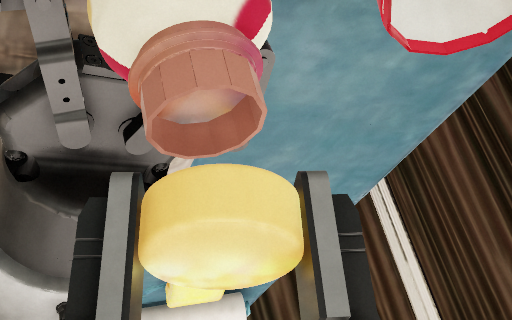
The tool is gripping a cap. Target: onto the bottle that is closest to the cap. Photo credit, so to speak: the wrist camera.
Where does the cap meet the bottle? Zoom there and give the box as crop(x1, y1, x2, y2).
crop(70, 20, 370, 320)
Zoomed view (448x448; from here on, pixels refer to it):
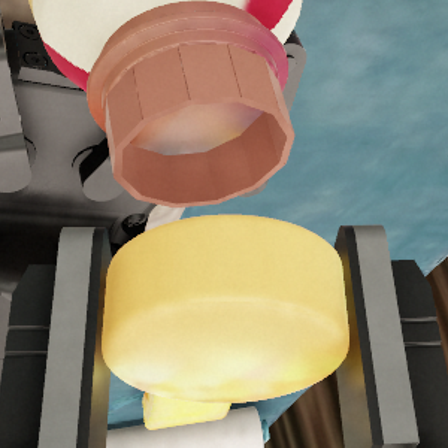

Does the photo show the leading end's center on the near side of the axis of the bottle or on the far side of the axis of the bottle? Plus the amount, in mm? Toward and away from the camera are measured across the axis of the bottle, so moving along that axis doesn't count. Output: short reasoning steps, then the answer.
Leading end at [227, 268], bottle at [205, 158]
Gap along the axis ≈ 23.1 mm
Pushed straight on, it lands at [203, 157]
Its miss has a component of 1.3 px to the near side
Scale that way ≈ 3.18 px/mm
Offset = 1.3 / 3.18 = 0.4 mm
Answer: near side, 0.4 mm

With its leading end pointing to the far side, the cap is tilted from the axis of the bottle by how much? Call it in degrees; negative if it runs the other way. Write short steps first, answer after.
If it were straight, the cap would be seen about 63° from end-on
It's seen about 61° from end-on
Its rear end leans 63 - 61 = 2° to the near side, so its leading end points to the far side
Answer: 2

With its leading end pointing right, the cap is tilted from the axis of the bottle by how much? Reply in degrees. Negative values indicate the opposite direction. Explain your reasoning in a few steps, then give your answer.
Leading end at [227, 268]
10 mm back along its center line: [228, 323]
If it were straight, that would be at [238, 323]
The difference has a component of 9.9 px left
At about 6.27 px/mm, that's 9.9 / 6.27 = 1.6 mm
Its rear end leans asin(1.6 / 10) = 9° that way, so its leading end points right
Answer: 9
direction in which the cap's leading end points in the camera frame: [-0.06, -0.84, 0.55]
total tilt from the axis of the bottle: 9°
